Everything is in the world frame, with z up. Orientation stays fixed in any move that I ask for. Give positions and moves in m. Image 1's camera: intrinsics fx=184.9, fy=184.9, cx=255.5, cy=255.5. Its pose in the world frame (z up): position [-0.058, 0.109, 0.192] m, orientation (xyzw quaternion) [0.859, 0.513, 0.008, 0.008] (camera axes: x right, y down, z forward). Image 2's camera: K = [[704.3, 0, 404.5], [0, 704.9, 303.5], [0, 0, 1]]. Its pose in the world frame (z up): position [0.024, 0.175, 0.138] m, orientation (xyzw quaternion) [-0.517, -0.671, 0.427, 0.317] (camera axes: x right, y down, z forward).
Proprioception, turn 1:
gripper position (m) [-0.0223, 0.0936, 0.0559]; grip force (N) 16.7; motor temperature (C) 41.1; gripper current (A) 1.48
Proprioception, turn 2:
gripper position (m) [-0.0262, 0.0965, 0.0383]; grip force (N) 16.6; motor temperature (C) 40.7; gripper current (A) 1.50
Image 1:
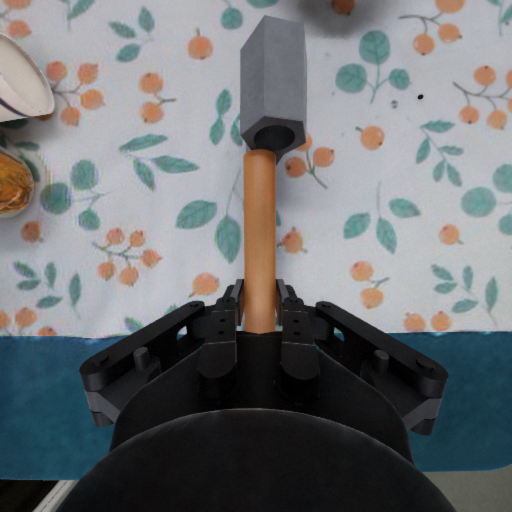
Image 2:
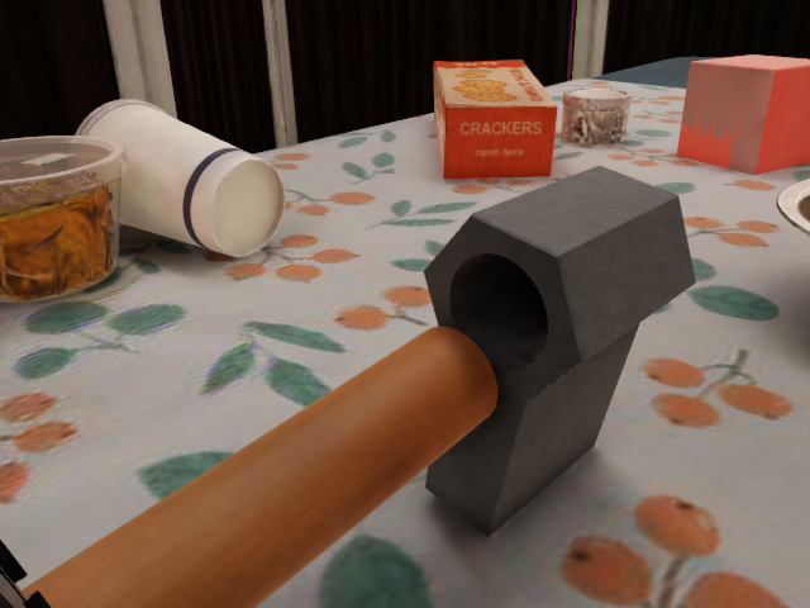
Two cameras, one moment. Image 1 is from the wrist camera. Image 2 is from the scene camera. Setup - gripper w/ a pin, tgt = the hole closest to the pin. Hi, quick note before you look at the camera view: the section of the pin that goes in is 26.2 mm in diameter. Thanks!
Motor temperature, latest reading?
40.7 C

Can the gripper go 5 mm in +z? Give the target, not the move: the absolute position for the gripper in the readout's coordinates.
[-0.0262, 0.0965, 0.0433]

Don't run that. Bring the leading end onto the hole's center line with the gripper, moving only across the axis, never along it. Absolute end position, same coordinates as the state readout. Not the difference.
[-0.0216, 0.1048, 0.0570]
